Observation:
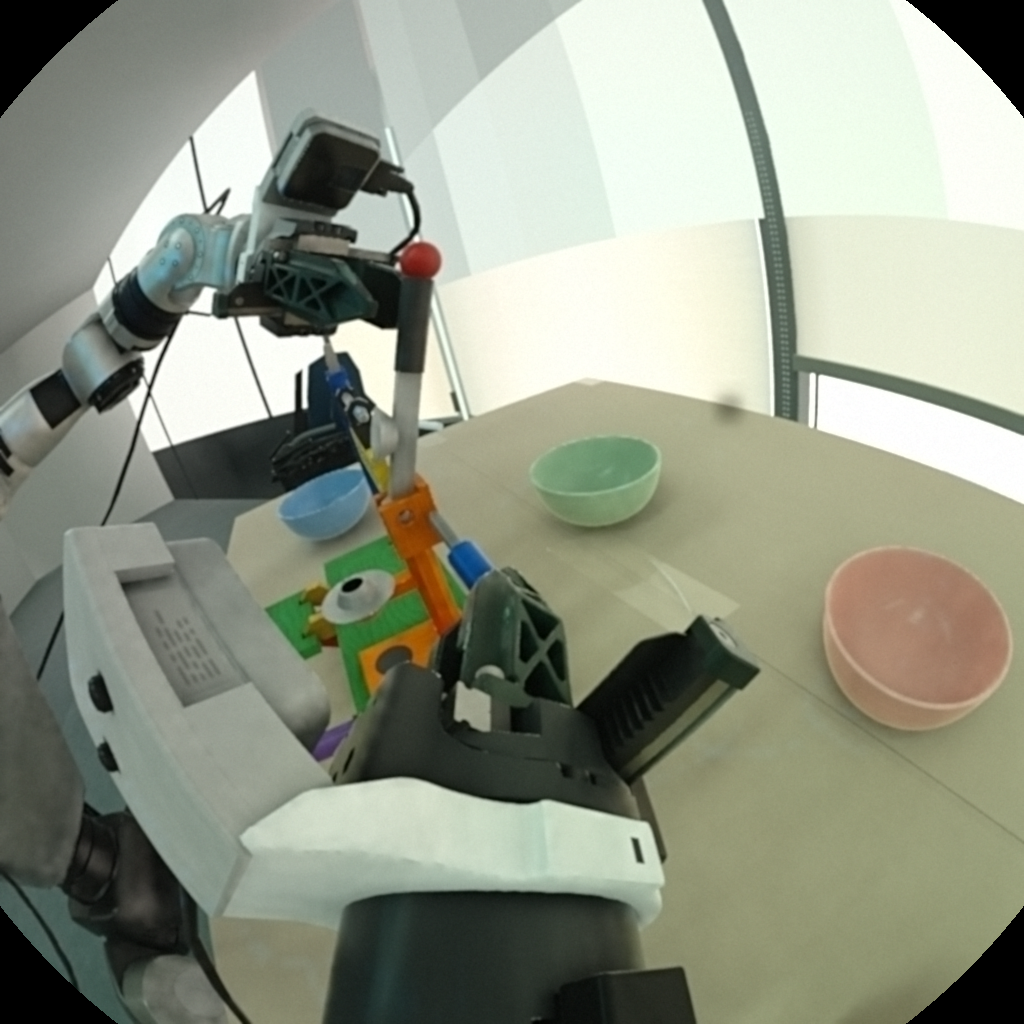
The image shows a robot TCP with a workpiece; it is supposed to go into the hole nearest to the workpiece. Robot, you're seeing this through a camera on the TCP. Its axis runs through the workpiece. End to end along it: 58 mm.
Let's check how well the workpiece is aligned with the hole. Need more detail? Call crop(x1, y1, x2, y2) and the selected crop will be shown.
crop(400, 490, 500, 590)
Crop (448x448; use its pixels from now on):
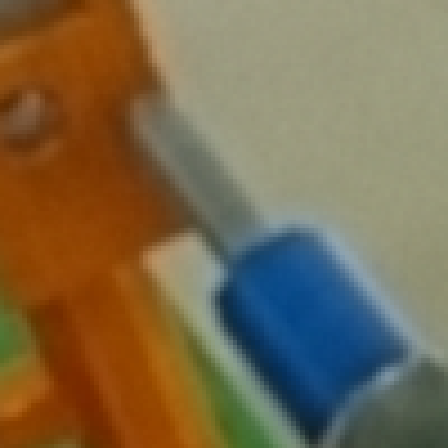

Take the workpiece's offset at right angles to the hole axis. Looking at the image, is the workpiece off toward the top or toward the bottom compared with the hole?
It's off toward the top of the image.

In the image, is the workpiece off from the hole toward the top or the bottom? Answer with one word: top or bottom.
top

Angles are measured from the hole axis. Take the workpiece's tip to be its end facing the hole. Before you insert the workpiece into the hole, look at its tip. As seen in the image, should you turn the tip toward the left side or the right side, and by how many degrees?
The right side, 9 degrees

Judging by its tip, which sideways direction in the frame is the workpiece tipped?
Left

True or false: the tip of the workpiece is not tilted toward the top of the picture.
False

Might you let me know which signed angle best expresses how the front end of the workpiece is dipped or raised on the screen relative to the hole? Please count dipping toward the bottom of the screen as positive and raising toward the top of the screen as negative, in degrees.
-19°
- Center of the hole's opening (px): [24, 126]
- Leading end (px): [142, 107]
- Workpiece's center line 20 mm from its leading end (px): [247, 246]
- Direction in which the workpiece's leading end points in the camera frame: [-0.56, -0.60, 0.56]
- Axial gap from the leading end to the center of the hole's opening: 2.7 mm
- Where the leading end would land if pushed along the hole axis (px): [134, 97]
